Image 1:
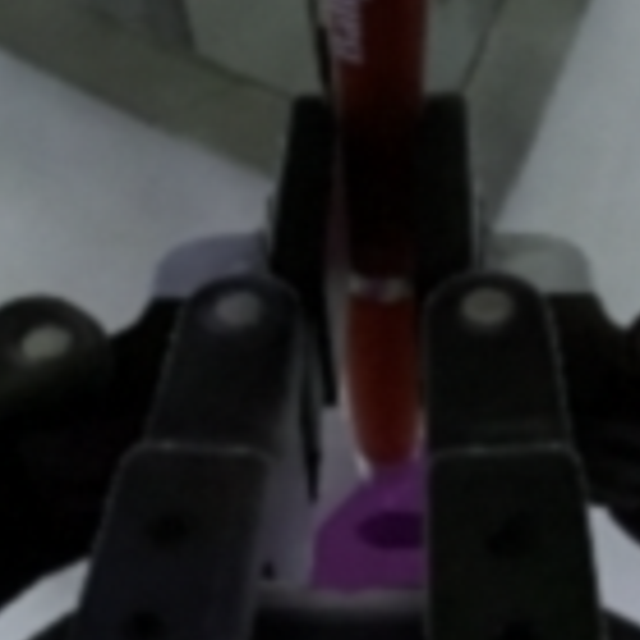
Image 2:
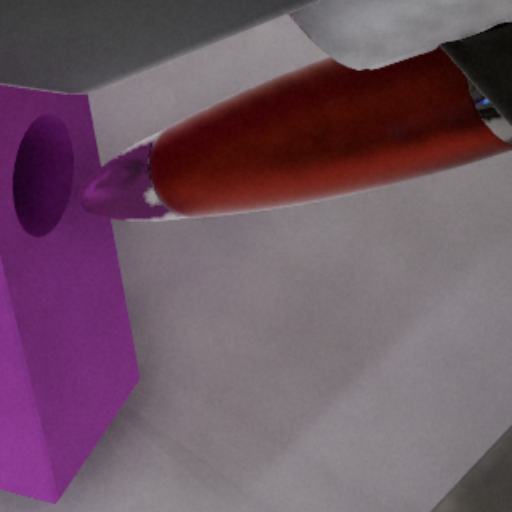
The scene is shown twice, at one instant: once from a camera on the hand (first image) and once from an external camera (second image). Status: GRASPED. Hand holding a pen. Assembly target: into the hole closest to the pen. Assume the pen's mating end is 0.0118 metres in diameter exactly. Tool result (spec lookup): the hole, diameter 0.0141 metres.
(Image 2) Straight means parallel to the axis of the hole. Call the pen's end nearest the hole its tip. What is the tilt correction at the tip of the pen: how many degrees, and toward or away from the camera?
22.7° toward the camera
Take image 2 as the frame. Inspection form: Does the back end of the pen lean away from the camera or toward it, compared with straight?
The back end leans 22.7° toward the camera.
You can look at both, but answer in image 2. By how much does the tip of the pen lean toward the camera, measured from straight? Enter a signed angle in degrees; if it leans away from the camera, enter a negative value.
-22.7°
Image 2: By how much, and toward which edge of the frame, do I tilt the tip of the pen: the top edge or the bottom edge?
15.5° toward the top edge
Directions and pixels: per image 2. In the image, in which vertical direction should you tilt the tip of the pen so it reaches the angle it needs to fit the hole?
Up
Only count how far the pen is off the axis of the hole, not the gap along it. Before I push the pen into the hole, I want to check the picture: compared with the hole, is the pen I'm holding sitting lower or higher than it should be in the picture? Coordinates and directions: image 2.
lower
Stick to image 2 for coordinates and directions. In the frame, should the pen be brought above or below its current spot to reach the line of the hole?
Above
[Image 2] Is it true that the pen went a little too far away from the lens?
Yes
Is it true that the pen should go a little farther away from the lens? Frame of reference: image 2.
No
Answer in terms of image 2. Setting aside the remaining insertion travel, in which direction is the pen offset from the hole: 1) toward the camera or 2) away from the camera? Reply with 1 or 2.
2
